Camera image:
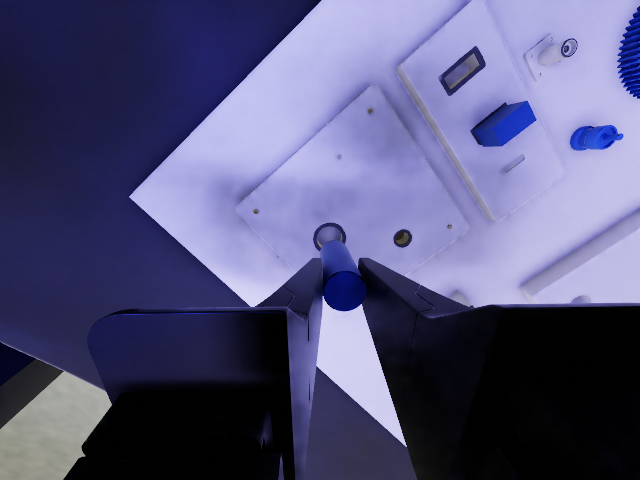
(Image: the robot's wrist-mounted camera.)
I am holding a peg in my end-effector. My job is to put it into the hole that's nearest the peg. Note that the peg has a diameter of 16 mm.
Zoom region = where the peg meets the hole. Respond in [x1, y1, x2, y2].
[270, 200, 400, 330]
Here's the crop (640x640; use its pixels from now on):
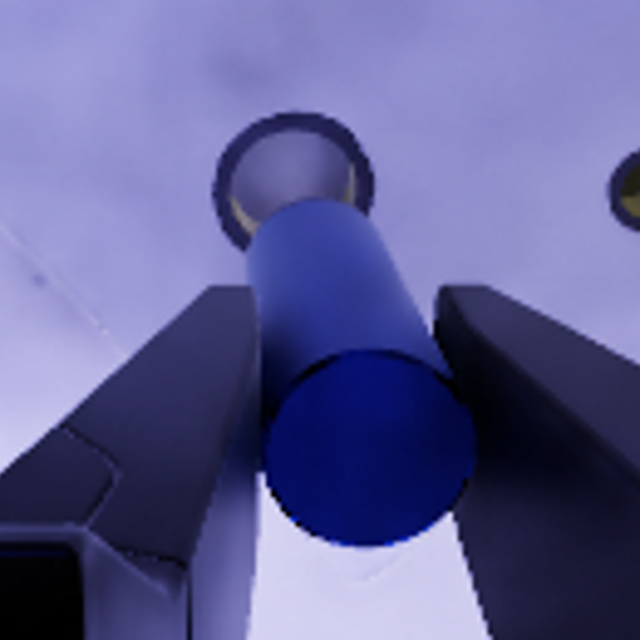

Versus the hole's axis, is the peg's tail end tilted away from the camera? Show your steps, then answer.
If it were straight, the peg would be seen about 23° from end-on
It's seen about 17° from end-on
Its tail end leans 23 - 17 = 6° toward the camera, so its leading end points away from the camera
=> no

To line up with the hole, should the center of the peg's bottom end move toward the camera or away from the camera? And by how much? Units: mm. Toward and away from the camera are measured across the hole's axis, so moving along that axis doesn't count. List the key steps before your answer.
Leading end at (315, 265), hole at (293, 191)
Gap along the axis ≈ 30.4 mm
Pushed straight in, it lands at (294, 179)
Its miss has a component of 11.0 px toward the camera
Scale that way ≈ 7.02 px/mm
Offset = 11.0 / 7.02 = 1.6 mm
=> away, 1.6 mm

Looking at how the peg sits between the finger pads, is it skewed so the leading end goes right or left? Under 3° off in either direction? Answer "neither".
neither

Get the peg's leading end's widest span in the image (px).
143 px

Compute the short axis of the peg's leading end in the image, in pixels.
136 px

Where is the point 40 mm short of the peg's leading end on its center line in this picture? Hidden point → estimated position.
(354, 402)

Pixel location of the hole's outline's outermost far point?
(307, 249)

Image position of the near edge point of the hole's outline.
(278, 131)

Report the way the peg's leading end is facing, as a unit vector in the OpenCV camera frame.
[-0.03, -0.22, 0.97]
